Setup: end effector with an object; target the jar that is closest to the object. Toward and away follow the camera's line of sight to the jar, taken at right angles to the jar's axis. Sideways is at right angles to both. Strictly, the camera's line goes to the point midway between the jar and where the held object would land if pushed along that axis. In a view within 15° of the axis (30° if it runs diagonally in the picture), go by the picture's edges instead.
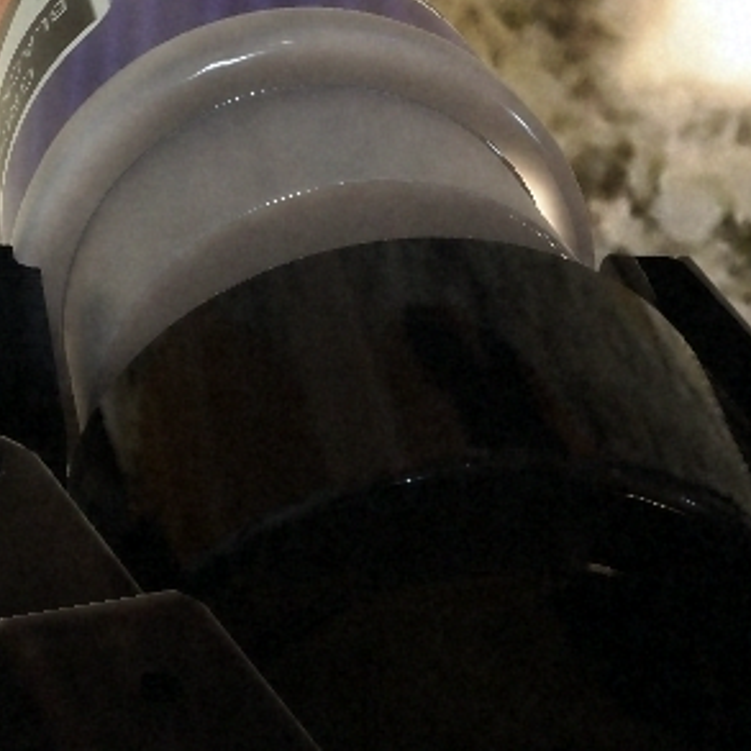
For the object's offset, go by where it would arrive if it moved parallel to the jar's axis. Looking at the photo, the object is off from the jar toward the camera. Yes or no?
No

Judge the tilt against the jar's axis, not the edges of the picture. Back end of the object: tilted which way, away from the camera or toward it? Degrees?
Away from the camera, 10°

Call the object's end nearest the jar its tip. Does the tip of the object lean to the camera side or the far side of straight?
It leans to the camera side, by 10°.

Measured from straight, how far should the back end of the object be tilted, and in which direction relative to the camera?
10°, toward the camera

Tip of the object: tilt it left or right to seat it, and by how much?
Left by 5°

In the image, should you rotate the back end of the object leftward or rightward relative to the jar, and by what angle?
Rightward, 5°
